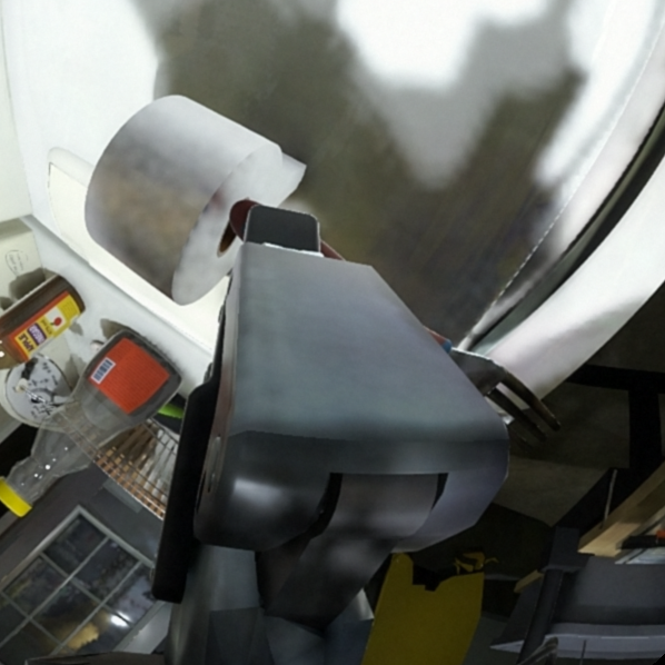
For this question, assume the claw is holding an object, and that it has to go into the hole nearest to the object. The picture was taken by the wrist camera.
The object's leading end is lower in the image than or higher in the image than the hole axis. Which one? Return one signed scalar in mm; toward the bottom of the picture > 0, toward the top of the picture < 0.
-6.3
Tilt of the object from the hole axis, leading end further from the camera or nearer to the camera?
Further
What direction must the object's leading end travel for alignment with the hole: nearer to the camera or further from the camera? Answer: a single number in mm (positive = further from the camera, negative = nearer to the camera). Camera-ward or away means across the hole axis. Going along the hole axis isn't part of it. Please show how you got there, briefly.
Leading end at x=232, y=207, hole at x=233, y=228
Gap along the axis ≈ 1.7 mm
Pushed straight in, it lands at x=228, y=205
Its miss has a component of 16.3 px nearer to the camera
Scale that way ≈ 0.8 px/mm
Offset = 16.3 / 0.8 = 20.4 mm
Answer: +20.4
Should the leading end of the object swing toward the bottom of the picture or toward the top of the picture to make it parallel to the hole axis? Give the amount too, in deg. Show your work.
Leading end at x=232, y=207
50 mm back along its center line: x=348, y=294
If it were straight, that would be at x=356, y=282
The difference has a component of 14.4 px toward the bottom of the picture
At about 3.08 px/mm, that's 14.4 / 3.08 = 4.7 mm
Its back end leans asin(4.7 / 50) = 5° that way, so its leading end points toward the top of the picture
Answer: Down, 5 deg
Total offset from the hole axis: 21.3 mm
